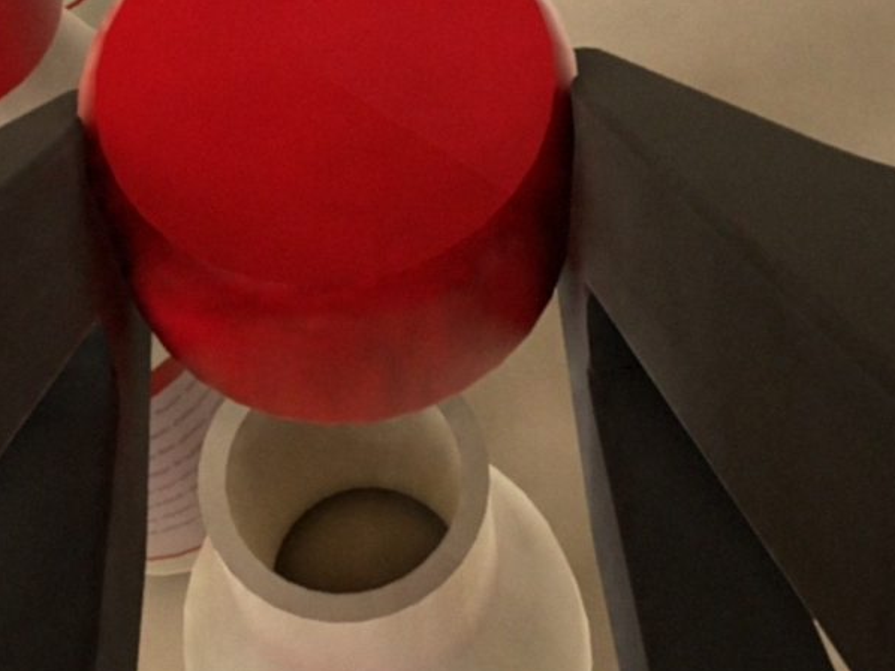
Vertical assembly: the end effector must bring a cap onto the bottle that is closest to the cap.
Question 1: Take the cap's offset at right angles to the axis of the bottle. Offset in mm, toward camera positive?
-3 mm
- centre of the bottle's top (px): [342, 475]
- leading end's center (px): [342, 210]
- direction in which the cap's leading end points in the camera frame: [0.11, 0.49, 0.87]
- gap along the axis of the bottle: 3.5 cm
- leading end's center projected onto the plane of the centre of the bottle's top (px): [379, 424]
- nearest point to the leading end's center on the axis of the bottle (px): [292, 274]
